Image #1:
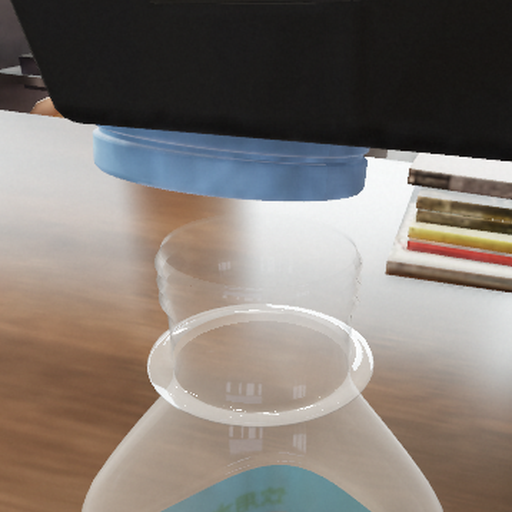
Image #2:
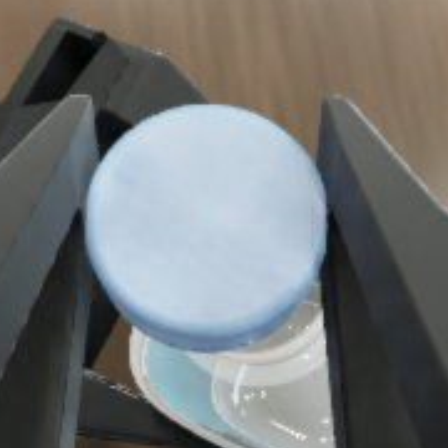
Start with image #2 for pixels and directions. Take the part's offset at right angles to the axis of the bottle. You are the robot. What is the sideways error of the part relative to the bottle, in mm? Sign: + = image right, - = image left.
-4 mm
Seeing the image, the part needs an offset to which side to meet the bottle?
The right
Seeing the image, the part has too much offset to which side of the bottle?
The left
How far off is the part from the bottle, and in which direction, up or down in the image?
2 mm up
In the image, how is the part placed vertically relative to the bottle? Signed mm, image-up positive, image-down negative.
+2 mm
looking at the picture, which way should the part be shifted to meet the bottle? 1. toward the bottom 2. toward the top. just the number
1
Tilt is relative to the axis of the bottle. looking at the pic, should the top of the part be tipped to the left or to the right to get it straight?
left
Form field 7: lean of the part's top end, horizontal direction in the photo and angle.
Right, 9°
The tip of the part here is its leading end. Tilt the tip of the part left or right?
Right
